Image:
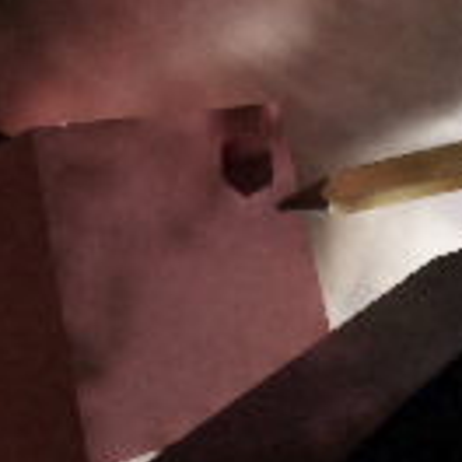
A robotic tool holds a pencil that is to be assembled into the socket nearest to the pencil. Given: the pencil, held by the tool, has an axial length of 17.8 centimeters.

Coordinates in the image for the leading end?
x=280, y=207
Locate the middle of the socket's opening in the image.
x=247, y=164
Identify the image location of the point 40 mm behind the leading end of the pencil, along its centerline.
x=441, y=169
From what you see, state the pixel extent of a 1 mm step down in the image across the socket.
5.7
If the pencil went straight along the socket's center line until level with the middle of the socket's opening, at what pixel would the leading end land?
x=273, y=209
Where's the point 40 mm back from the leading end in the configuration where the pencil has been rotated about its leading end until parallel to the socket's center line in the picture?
x=451, y=136
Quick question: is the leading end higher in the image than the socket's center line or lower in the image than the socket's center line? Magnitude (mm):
lower, 9.0 mm
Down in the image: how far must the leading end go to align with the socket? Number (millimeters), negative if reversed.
-9.0
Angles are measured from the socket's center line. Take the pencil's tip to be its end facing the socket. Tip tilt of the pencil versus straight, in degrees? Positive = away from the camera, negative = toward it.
+7°
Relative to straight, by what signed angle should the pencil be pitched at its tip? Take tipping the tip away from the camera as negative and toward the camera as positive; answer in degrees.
+7°
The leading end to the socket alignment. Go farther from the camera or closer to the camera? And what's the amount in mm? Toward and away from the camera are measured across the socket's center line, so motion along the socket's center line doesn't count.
closer, 2.0 mm
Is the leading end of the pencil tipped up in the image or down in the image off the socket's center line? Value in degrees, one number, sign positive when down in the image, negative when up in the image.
-6
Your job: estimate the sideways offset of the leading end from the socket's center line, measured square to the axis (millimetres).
9.3 mm
